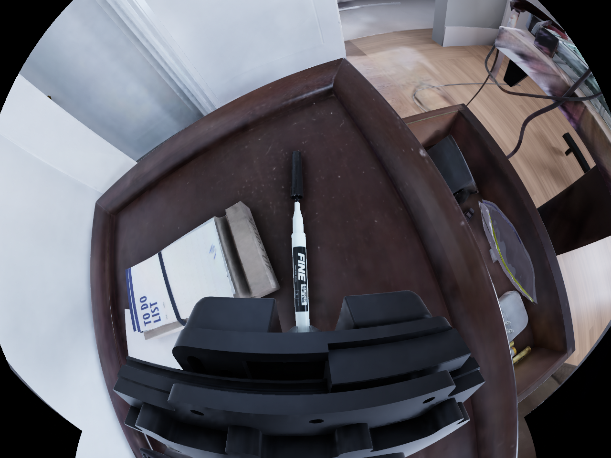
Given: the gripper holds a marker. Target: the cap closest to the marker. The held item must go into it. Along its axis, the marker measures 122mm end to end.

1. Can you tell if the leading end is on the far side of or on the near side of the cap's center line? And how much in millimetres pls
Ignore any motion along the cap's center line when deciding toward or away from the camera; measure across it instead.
Near side, 1.9 mm

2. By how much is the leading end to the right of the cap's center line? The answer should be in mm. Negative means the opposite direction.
0.0

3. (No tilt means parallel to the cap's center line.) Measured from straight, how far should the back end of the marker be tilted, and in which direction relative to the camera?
4°, away from the camera

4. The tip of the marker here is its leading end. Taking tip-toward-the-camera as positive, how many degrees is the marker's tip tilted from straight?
-4 degrees

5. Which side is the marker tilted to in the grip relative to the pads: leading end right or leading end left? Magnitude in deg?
Left, 1°

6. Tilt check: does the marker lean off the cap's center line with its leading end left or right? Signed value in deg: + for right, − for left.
-1

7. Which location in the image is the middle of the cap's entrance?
(296, 197)

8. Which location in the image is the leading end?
(296, 197)

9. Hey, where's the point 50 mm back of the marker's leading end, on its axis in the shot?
(299, 255)

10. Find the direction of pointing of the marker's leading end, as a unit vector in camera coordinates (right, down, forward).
[-0.05, -0.93, 0.35]

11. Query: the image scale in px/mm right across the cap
1.2

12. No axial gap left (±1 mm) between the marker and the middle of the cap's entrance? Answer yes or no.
Yes

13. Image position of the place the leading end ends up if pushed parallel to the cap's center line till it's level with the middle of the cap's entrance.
(296, 196)

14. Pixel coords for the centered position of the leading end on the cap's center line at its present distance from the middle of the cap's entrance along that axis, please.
(296, 198)

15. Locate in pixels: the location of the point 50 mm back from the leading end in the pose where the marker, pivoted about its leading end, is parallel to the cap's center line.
(297, 256)
